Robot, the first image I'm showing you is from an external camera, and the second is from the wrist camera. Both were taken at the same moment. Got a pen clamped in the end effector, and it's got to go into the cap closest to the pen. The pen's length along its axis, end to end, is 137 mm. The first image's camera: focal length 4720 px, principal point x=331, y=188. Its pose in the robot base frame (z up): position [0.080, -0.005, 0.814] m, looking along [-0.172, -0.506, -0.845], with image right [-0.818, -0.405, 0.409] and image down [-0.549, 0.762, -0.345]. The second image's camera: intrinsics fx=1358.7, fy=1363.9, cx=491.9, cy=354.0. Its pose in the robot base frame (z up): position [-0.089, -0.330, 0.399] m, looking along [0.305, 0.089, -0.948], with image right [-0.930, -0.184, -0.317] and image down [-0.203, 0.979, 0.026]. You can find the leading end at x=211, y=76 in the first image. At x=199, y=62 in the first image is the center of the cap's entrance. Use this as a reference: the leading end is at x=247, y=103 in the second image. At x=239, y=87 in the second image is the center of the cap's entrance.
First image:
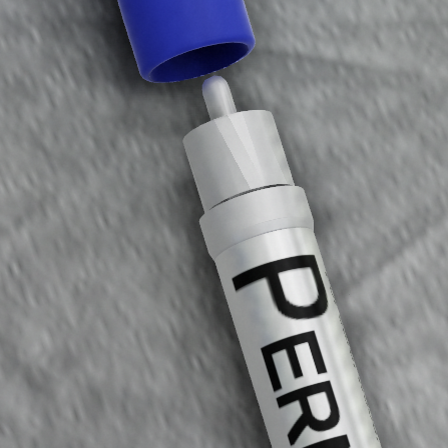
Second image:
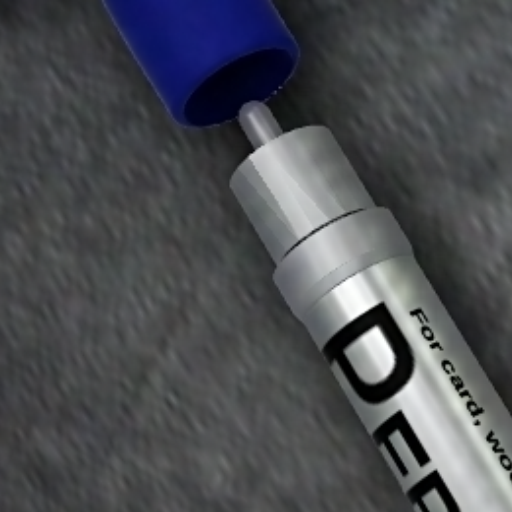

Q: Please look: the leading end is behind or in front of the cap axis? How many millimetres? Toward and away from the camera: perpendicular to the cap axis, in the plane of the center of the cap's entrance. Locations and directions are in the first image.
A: 1.2 mm in front
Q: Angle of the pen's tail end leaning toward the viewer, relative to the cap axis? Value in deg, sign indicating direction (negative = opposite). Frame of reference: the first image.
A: +1
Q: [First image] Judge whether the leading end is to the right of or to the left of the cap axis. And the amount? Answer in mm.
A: 1.1 mm right
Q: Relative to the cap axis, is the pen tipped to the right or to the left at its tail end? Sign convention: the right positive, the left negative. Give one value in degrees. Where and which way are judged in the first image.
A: 0
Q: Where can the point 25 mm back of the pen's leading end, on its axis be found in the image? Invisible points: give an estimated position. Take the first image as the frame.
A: x=263, y=244
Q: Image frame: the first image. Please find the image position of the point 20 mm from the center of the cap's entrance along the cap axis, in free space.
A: x=239, y=196
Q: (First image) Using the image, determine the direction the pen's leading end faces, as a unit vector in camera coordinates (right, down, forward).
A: [-0.29, -0.92, 0.25]
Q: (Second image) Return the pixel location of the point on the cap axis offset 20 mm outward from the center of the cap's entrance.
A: x=328, y=232
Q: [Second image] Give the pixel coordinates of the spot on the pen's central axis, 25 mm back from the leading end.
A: x=358, y=288
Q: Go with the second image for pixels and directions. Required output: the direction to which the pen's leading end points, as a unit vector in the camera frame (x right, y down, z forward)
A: [-0.52, -0.84, 0.16]
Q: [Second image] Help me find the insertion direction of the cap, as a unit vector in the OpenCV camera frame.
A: [-0.53, -0.84, 0.14]
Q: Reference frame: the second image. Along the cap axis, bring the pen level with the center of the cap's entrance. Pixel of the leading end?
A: x=234, y=83
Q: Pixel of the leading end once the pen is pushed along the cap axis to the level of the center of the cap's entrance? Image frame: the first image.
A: x=205, y=57
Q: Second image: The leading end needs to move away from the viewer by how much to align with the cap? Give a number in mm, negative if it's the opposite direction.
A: +1.6
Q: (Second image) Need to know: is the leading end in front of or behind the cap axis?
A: In front
